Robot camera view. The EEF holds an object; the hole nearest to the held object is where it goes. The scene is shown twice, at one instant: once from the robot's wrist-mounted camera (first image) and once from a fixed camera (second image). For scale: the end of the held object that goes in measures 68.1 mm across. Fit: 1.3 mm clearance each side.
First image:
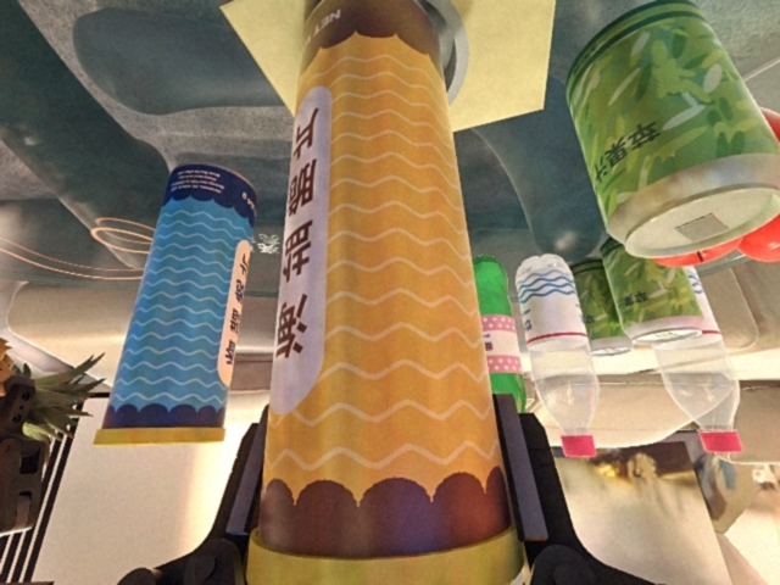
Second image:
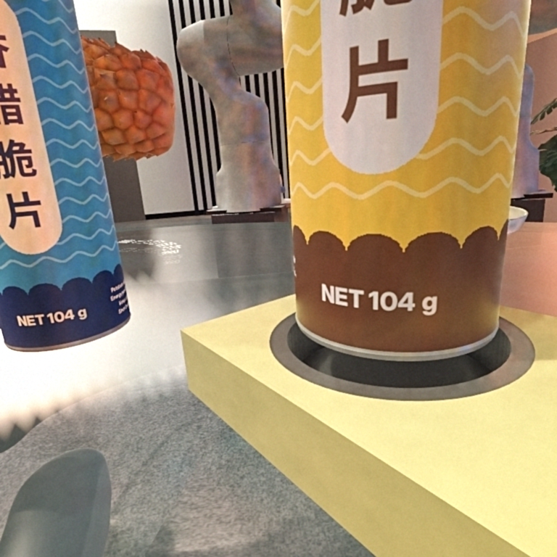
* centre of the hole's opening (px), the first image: (386, 71)
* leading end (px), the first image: (371, 64)
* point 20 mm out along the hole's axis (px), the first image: (387, 98)
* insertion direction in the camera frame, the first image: [-0.02, -0.93, 0.38]
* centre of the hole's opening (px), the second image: (391, 332)
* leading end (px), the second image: (390, 316)
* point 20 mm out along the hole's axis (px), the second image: (391, 275)
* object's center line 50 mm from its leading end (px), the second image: (393, 172)
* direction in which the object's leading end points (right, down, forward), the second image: [0.06, 0.96, 0.28]
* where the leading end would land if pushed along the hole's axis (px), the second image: (390, 322)
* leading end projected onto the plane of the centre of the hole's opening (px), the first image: (371, 61)
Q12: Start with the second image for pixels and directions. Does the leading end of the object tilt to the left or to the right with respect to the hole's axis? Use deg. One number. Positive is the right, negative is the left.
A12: -1
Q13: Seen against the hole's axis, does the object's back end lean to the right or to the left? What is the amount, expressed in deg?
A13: right, 1 degree
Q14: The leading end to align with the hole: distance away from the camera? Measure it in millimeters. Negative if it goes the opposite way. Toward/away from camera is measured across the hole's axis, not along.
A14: -9.2
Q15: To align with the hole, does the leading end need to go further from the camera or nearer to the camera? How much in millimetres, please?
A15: nearer, 9.2 mm
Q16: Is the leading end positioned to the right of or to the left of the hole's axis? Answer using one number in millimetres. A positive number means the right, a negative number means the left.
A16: -0.1
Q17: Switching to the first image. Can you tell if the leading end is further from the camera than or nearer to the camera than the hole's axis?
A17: nearer
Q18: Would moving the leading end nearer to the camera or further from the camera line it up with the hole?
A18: further
